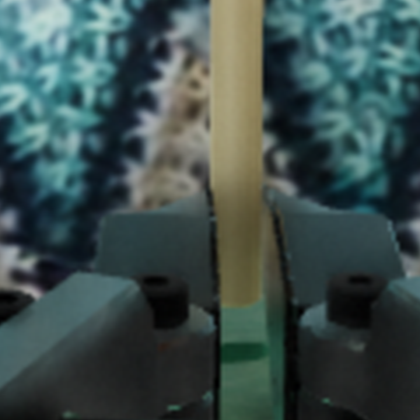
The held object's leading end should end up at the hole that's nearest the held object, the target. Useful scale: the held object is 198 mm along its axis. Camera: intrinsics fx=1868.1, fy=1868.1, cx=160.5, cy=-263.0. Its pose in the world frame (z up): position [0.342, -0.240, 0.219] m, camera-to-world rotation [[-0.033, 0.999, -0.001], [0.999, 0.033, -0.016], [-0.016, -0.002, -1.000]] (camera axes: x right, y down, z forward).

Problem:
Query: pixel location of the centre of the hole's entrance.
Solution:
(238, 352)
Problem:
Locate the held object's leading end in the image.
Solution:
(235, 304)
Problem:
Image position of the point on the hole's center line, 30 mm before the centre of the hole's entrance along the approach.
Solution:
(219, 97)
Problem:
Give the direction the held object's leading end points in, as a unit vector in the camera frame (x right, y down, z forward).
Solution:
[-0.01, 1.00, -0.06]
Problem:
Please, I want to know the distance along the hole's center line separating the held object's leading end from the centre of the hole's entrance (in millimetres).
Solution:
4.7 mm
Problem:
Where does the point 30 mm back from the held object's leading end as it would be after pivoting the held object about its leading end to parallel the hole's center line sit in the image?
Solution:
(216, 53)
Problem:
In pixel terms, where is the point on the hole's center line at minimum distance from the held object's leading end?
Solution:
(235, 312)
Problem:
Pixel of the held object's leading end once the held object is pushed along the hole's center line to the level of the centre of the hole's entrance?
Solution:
(238, 343)
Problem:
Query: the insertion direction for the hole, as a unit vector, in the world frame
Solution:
[0.99, 0.11, 0.00]
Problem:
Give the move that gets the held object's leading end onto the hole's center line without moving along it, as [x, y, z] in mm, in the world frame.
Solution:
[0.0, 0.0, 3.2]
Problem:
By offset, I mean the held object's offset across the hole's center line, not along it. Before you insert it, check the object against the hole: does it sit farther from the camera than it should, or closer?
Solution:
Farther
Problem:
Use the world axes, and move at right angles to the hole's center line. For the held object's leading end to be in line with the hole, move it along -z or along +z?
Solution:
+z
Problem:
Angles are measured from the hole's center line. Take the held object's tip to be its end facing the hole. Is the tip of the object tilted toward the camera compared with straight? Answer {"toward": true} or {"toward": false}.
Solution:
{"toward": true}
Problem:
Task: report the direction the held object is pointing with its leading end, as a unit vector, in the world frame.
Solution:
[1.00, 0.03, 0.06]
